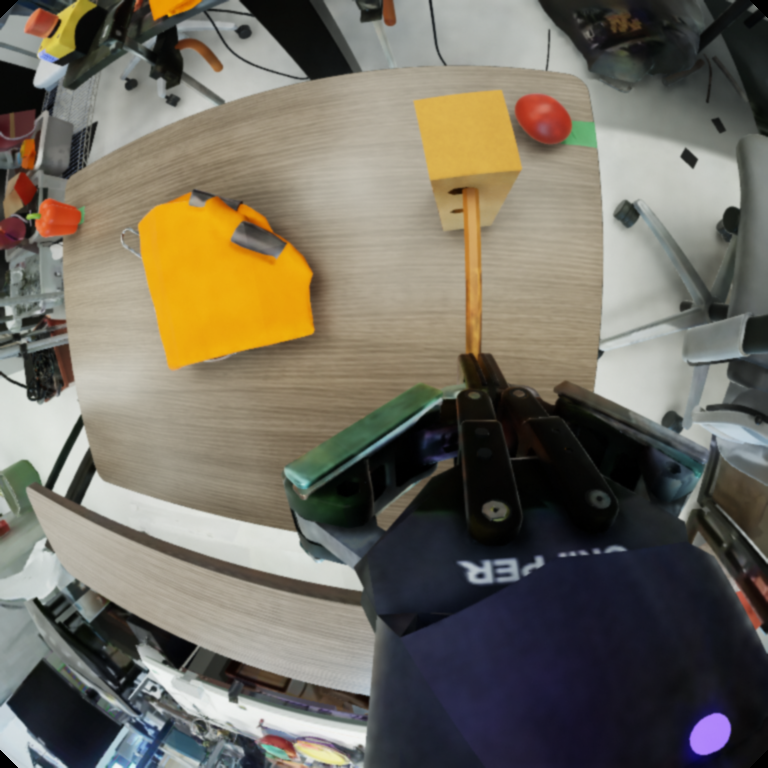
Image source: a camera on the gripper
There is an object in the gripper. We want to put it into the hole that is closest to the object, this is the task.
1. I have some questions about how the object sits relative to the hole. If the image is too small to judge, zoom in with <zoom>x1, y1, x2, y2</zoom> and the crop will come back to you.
<zoom>430, 160, 530, 260</zoom>
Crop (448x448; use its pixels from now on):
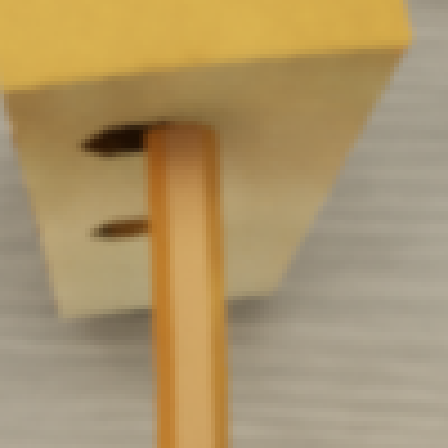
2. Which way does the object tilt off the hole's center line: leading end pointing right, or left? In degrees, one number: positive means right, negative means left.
+7
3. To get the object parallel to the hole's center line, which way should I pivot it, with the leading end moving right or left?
left
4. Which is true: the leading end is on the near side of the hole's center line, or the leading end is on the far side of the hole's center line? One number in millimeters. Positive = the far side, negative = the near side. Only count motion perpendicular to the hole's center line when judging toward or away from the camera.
-4.1
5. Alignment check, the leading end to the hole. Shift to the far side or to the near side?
far side
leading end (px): (180, 127)
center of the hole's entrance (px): (135, 139)
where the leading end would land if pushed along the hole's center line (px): (179, 122)
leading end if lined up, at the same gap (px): (136, 143)
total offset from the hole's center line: 6.3 mm
